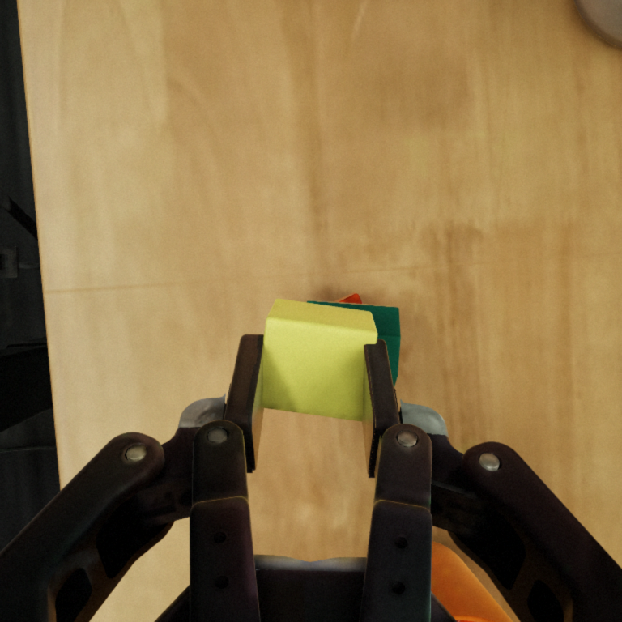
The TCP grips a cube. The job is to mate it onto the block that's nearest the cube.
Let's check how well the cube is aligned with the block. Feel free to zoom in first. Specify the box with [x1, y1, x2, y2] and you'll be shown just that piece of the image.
[230, 230, 480, 480]
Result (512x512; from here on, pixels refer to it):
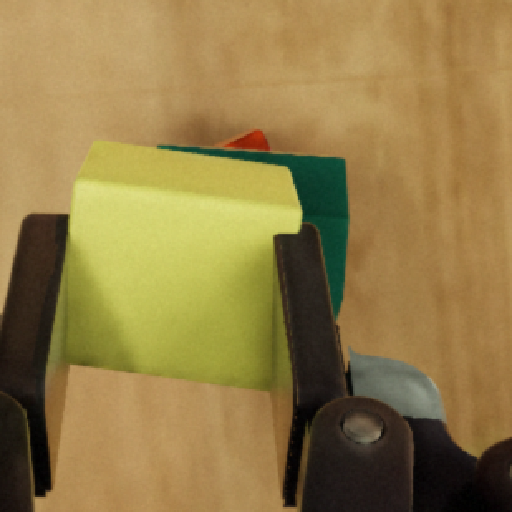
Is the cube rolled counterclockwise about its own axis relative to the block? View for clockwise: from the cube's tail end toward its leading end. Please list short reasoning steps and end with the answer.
Across its leading end, its midline runs from (82, 225) to (277, 252)
Matched to the block, that would run from (81, 230) to (278, 246)
So it's rolled about 3° clockwise
So: No
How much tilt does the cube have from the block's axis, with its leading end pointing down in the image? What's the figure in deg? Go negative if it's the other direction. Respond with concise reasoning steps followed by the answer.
Leading end at (179, 238)
20 mm back along its center line: (179, 256)
If it were straight, that would be at (178, 253)
The difference has a component of 3.6 px down in the image
At about 6.43 px/mm, that's 3.6 / 6.43 = 0.6 mm
Its tail end leans asin(0.6 / 20) = 2° that way, so its leading end points up in the image
So: -2
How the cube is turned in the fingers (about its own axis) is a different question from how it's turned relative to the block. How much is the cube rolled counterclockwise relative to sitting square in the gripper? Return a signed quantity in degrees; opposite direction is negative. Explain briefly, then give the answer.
Across its leading end, its midline runs from (82, 225) to (277, 252)
Square in the fingers, that would run from (81, 236) to (278, 241)
So it's rolled about 7° clockwise
So: -7
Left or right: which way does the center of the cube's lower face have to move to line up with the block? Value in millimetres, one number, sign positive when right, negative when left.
+12.9
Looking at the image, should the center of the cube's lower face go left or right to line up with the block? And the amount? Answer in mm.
Right, 12.9 mm
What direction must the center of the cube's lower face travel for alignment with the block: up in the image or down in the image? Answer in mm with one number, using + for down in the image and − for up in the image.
+5.0
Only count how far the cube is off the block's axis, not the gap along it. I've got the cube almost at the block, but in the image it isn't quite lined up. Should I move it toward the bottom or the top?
bottom
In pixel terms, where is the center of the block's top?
(247, 253)
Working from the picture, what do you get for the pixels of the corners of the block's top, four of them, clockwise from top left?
(152, 200), (351, 217), (343, 305), (145, 288)
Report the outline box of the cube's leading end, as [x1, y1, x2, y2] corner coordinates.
[70, 138, 290, 337]
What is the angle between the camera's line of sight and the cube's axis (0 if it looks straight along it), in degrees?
8 degrees
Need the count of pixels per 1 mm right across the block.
5.2
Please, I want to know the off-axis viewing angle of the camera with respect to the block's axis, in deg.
8 degrees
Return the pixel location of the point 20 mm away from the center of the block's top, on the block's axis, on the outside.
(254, 267)
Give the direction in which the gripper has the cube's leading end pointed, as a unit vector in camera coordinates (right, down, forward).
[0.01, -0.08, 1.00]
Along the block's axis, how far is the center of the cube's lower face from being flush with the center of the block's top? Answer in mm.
Hard to tell when looking along the axis: about 8 to 30 mm. A side view would settle it.
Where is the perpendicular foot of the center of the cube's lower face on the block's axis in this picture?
(254, 268)
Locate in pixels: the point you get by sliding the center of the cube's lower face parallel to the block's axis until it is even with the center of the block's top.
(180, 226)
